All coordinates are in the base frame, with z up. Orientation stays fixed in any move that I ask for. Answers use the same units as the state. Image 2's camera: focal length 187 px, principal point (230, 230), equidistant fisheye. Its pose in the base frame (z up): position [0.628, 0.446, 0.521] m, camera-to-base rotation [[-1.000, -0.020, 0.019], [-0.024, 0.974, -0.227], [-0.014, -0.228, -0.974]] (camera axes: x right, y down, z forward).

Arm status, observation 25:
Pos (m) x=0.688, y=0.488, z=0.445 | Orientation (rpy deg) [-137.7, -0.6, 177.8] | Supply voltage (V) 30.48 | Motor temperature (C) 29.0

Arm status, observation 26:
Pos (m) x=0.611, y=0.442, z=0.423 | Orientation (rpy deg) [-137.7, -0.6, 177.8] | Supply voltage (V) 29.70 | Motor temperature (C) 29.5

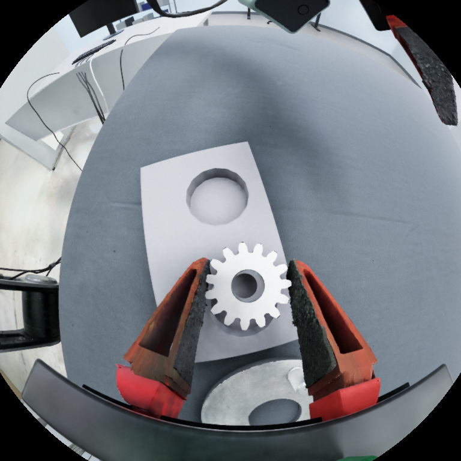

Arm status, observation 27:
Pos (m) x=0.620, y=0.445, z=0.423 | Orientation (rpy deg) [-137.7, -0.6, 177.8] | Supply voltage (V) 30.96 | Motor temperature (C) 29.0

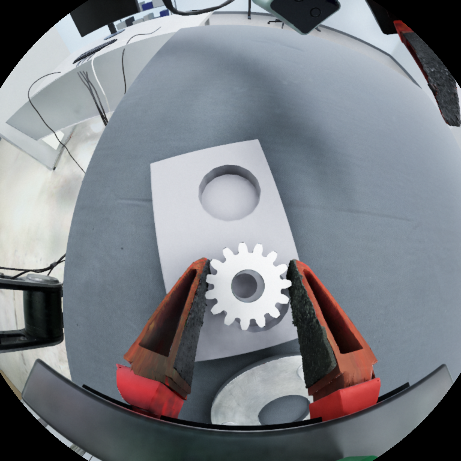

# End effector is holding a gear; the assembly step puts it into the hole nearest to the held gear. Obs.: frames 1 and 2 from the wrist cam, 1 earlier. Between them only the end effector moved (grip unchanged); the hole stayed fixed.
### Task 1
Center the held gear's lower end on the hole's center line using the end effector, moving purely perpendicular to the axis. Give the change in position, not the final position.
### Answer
x=-0.009, y=0.010, z=0.000

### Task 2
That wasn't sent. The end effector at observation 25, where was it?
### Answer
x=0.688, y=0.488, z=0.445
